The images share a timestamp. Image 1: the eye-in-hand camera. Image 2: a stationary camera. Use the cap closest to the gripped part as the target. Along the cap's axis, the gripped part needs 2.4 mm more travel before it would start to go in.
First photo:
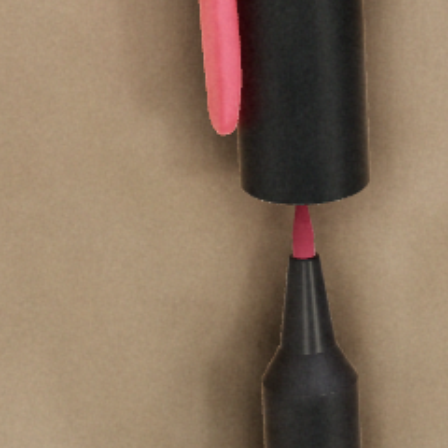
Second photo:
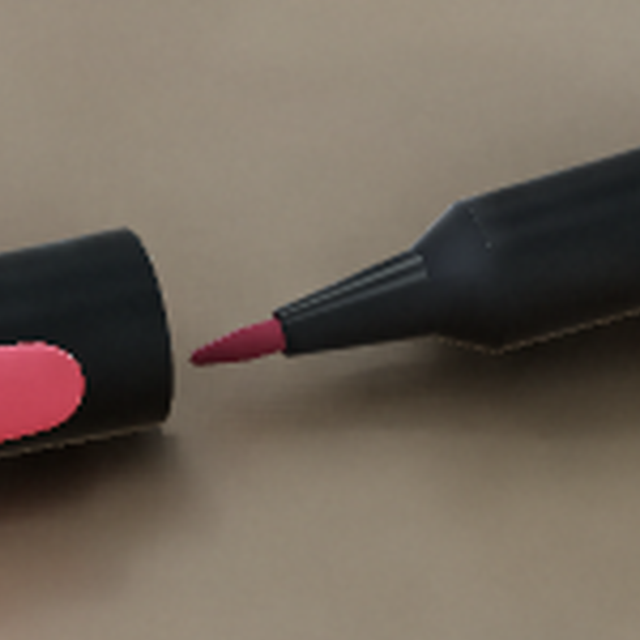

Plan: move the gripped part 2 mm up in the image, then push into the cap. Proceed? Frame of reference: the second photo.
No. Tilt the gripped part's rear end 5° down in the image and 3° away from the camera, pivoting on its leading end. Then make that move, and guide it straight in.
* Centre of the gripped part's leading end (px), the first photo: (301, 197)
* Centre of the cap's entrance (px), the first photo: (305, 181)
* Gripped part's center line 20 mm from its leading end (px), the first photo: (311, 417)
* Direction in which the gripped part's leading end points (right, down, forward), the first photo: [-0.05, -0.96, -0.28]
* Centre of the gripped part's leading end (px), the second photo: (189, 360)
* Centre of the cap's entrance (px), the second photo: (144, 326)
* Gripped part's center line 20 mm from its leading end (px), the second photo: (540, 257)
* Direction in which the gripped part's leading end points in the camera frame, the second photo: [-0.96, 0.28, -0.03]
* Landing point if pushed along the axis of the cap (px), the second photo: (147, 369)
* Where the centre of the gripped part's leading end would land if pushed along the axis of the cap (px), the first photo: (299, 171)
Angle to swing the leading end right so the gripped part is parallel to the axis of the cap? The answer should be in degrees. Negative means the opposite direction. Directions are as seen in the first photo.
0
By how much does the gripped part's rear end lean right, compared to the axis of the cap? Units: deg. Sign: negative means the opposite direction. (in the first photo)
0
